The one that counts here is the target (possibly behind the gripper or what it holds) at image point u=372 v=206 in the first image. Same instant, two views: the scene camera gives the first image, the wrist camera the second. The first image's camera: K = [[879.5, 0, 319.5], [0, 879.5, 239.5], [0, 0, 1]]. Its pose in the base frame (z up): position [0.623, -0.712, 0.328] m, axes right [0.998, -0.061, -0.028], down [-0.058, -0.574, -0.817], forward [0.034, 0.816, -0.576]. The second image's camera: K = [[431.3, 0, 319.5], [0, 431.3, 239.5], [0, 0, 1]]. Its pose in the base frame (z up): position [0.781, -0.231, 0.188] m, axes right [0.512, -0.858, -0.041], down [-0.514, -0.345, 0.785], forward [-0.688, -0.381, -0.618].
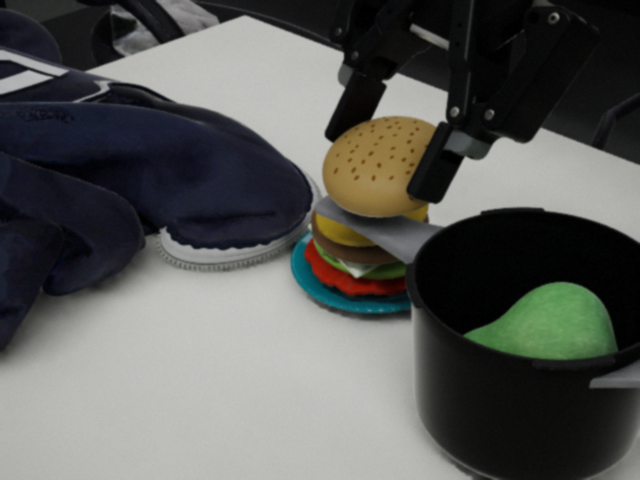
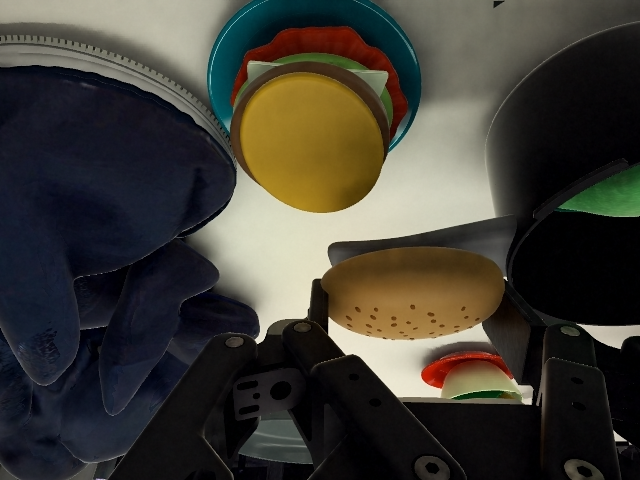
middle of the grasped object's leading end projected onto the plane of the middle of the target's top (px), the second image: (398, 191)
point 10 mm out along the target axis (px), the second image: (310, 172)
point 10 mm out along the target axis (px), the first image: (372, 191)

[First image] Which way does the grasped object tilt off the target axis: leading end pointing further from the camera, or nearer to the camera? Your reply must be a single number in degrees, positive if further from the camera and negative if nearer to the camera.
10

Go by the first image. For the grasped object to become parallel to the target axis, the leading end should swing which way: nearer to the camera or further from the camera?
nearer
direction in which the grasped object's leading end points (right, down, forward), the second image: [0.01, -0.90, 0.43]
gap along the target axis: 47.8 mm
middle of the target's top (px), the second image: (311, 156)
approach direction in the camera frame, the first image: [0.03, 0.82, 0.58]
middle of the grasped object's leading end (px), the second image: (407, 280)
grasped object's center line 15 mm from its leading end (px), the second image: (410, 318)
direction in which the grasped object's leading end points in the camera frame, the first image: [0.19, 0.70, 0.68]

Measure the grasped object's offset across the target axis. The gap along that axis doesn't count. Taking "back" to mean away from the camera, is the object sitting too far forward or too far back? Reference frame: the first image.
too far forward

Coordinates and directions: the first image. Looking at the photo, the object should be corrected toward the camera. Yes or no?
No

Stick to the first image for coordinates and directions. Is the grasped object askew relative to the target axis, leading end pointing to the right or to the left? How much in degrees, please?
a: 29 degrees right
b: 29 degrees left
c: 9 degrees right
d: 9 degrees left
c
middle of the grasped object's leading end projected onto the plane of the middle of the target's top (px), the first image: (388, 249)
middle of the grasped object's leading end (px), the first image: (389, 173)
